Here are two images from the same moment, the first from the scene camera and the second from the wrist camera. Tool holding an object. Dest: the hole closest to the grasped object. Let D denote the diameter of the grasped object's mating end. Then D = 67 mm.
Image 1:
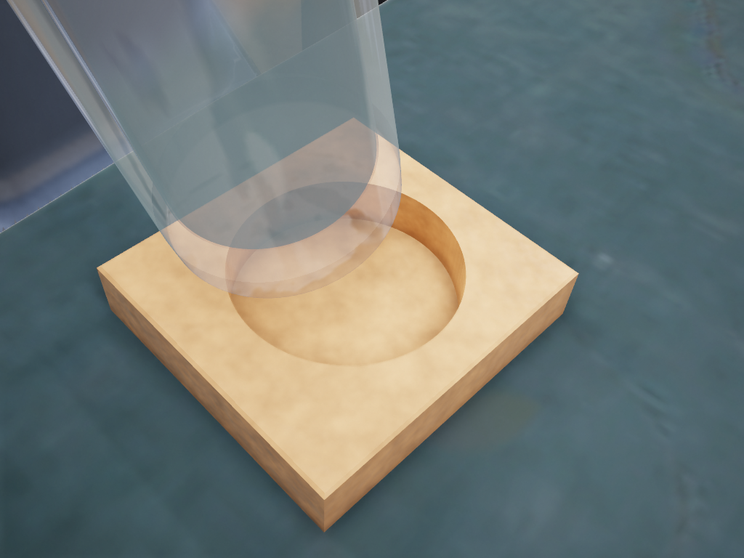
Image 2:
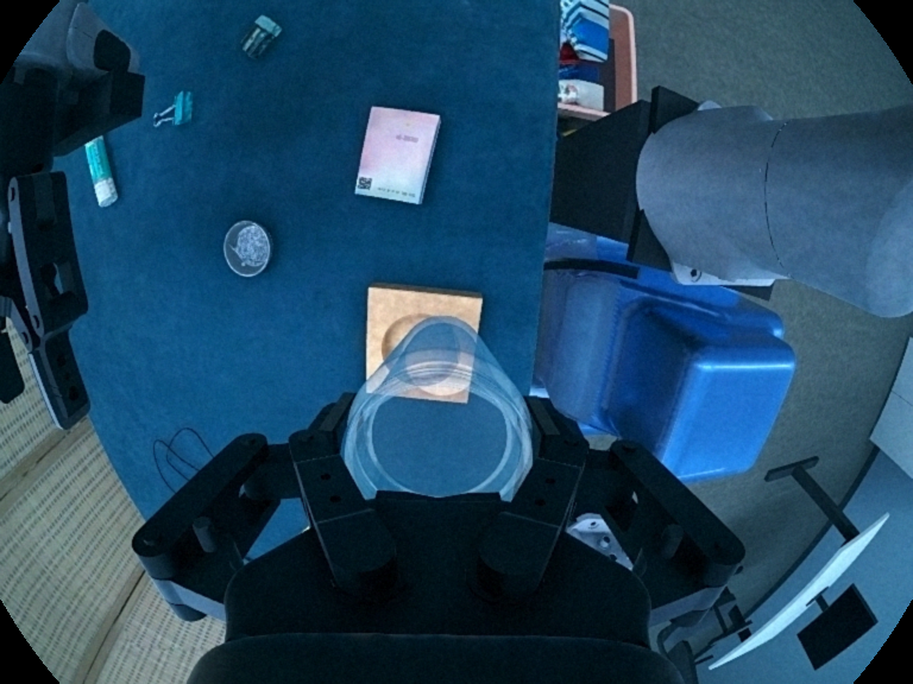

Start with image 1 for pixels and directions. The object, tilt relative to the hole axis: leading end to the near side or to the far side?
far side
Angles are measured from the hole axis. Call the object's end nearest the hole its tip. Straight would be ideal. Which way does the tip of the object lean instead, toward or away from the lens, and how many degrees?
Away from the lens, 10°
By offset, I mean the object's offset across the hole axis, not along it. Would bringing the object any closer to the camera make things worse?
No
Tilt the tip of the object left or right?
Left
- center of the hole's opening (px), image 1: [346, 264]
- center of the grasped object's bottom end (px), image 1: [282, 193]
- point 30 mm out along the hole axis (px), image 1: [349, 189]
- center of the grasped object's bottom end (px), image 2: [442, 355]
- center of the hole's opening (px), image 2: [420, 351]
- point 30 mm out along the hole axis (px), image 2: [417, 366]
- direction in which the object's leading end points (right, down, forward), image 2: [-0.03, -0.15, 0.99]
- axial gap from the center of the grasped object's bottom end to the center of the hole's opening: 18.8 mm
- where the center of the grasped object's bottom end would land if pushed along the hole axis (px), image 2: [443, 346]
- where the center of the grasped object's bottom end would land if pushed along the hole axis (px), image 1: [285, 239]
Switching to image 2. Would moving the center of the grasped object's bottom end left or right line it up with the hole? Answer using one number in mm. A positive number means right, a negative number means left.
-19.0
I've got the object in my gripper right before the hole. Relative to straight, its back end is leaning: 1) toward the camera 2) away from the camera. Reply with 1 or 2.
1
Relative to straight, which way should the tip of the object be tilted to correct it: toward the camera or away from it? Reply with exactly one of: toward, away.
toward
